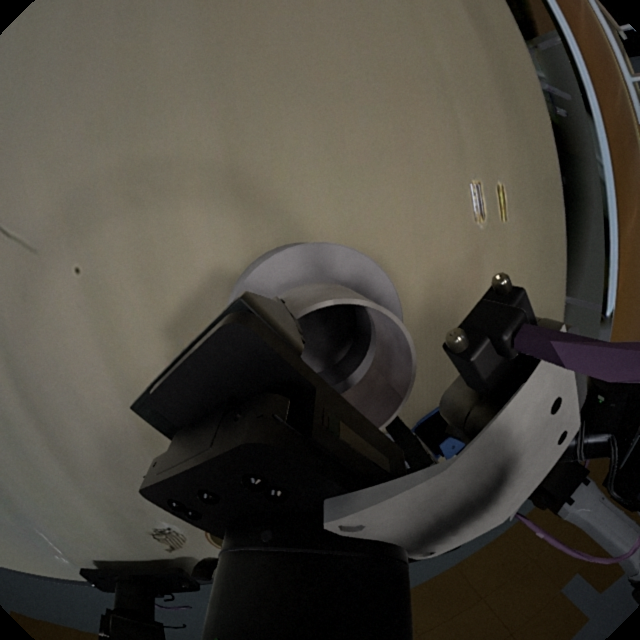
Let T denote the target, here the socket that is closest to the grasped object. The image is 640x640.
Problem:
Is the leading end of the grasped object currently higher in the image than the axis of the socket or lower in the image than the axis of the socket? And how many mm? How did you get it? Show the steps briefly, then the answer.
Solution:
Leading end at (319, 347), socket at (321, 339)
Gap along the axis ≈ 32.6 mm
Pushed straight in, it lands at (306, 332)
Its miss has a component of 8.6 px up in the image
Scale that way ≈ 1.32 px/mm
Offset = 8.6 / 1.32 = 6.5 mm
=> Higher, 6.5 mm

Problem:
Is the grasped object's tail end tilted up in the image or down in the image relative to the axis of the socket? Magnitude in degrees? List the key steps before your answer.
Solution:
Leading end at (319, 347)
30 mm back along its center line: (331, 367)
If it were straight, that would be at (335, 366)
The difference has a component of 0.6 px down in the image
At about 1.74 px/mm, that's 0.6 / 1.74 = 0.3 mm
Its tail end leans asin(0.3 / 30) = 1° that way, so its leading end points up in the image
=> Down, 1 degree

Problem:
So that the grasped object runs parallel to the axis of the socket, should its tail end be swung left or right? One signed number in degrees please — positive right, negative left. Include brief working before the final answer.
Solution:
Leading end at (319, 347)
30 mm back along its center line: (331, 367)
If it were straight, that would be at (335, 366)
The difference has a component of 4.0 px left
At about 1.83 px/mm, that's 4.0 / 1.83 = 2.2 mm
Its tail end leans asin(2.2 / 30) = 4° that way, so its leading end points right
=> 4

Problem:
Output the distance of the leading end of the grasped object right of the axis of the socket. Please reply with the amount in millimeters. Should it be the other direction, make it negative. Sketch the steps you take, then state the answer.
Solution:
Leading end at (319, 347), socket at (321, 339)
Gap along the axis ≈ 32.6 mm
Pushed straight in, it lands at (306, 332)
Its miss has a component of 15.5 px left
Scale that way ≈ 1.34 px/mm
Offset = 15.5 / 1.34 = 11.6 mm
=> -11.6
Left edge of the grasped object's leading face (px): (253, 352)
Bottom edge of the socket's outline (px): (321, 388)
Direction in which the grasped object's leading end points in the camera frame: [-0.22, -0.26, 0.94]
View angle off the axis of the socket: 25 degrees
